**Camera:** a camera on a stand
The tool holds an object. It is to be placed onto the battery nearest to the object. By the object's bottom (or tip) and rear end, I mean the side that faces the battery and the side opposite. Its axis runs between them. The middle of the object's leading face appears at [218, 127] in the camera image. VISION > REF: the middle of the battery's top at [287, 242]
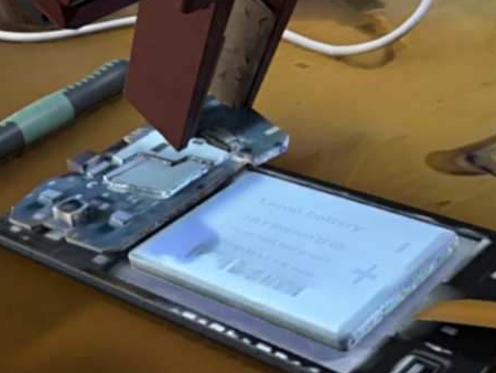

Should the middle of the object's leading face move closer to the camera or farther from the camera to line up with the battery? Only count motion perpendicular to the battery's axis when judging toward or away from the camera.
Closer

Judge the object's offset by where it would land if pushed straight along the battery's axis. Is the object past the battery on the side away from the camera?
Yes

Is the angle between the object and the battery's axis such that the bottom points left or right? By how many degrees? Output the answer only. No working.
1° left

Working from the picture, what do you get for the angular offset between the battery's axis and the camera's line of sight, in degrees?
56

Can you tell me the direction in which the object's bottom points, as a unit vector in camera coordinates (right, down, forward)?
[0.12, 0.80, 0.58]

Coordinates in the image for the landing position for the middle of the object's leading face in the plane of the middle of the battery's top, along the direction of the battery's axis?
[231, 216]

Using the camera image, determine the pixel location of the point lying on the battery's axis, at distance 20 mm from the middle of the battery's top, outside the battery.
[280, 180]
